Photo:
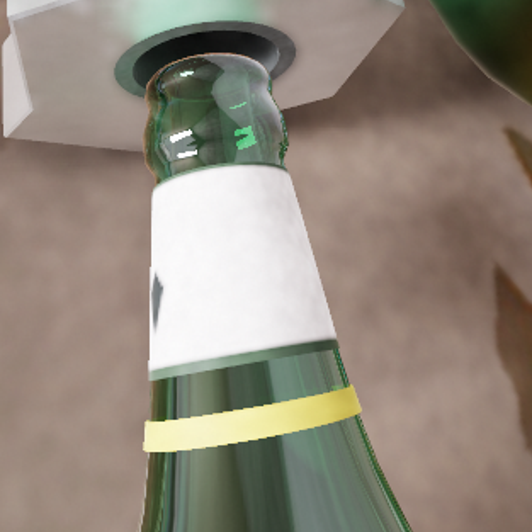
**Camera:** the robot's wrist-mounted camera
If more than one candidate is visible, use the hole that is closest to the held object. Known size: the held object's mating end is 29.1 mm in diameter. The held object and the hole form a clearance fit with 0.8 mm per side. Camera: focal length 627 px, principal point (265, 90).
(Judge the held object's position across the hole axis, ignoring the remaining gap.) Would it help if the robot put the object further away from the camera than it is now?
No

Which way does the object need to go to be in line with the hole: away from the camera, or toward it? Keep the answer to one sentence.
It needs to go toward the camera.

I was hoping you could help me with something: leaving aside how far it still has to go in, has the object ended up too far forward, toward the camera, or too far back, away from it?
back
